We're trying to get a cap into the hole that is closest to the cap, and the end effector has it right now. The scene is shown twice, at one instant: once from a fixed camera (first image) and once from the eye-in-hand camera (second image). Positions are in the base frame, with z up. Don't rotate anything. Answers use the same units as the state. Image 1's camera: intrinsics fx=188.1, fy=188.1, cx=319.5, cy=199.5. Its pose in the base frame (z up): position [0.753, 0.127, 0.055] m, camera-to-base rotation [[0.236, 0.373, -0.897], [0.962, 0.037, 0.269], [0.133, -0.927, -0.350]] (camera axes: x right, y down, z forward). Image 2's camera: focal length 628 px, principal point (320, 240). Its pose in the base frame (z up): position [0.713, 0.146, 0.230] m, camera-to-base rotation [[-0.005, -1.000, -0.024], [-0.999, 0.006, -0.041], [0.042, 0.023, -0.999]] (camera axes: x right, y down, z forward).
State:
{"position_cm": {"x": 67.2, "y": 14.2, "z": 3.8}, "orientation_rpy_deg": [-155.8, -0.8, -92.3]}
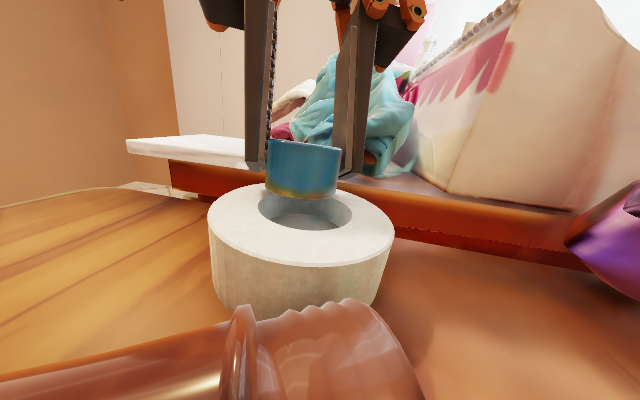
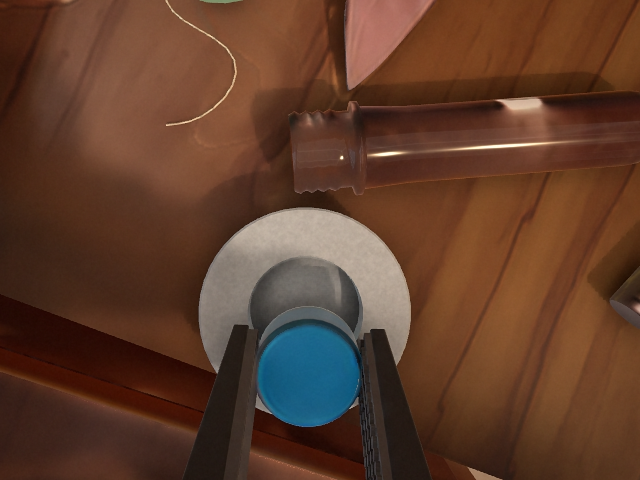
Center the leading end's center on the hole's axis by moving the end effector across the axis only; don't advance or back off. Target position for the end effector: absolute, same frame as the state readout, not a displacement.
{"x": 68.5, "y": 14.3, "z": 3.8}
